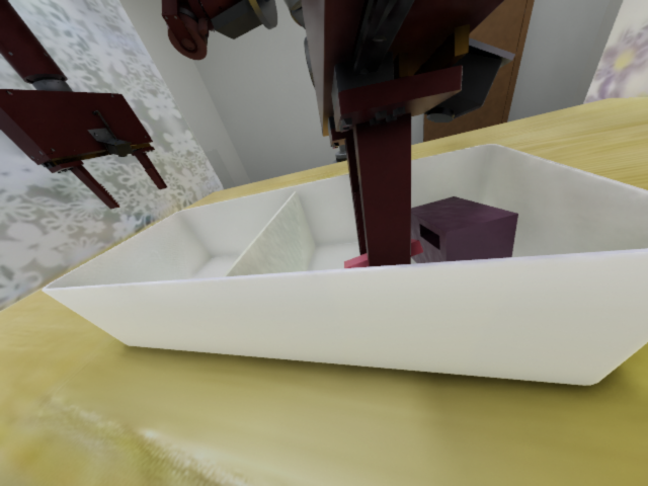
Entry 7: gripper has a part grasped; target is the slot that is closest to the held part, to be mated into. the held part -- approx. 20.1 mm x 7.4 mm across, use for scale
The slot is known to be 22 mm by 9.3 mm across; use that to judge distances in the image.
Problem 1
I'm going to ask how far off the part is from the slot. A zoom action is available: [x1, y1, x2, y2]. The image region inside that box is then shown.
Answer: [340, 180, 480, 320]
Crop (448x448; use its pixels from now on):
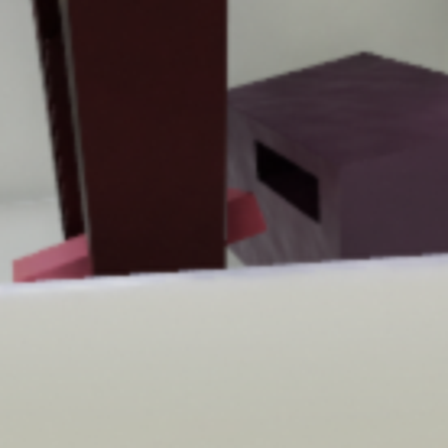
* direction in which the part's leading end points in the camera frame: [0.92, -0.37, -0.12]
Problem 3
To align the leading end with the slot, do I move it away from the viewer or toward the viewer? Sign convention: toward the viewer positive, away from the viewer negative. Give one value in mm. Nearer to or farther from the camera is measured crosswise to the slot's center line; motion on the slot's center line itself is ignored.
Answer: 1.2
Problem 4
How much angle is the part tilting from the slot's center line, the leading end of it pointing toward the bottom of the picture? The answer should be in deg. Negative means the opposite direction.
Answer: -6
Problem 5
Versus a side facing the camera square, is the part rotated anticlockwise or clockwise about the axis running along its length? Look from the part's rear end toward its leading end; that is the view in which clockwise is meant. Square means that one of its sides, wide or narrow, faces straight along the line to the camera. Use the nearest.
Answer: clockwise
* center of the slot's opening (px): (284, 178)
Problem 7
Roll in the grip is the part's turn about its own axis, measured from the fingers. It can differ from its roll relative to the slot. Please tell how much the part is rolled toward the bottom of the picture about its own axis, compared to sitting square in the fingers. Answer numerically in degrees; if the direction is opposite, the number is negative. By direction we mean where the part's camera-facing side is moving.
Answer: -16
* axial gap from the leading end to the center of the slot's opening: 8.9 mm
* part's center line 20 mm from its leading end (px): (139, 242)
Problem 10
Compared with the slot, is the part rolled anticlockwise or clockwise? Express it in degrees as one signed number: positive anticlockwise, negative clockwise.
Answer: 20
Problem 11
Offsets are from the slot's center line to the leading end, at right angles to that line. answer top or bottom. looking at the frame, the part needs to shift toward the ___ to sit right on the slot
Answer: top
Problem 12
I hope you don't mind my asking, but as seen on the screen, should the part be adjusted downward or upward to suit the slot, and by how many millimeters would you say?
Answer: Upward, 2.7 mm
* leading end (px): (239, 205)
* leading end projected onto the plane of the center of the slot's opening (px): (286, 193)
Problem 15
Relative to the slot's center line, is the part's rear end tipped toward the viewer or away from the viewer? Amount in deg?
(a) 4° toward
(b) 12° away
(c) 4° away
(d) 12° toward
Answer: c
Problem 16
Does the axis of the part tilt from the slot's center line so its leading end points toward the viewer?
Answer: yes
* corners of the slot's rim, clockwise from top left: (254, 138), (319, 178), (320, 225), (257, 179)
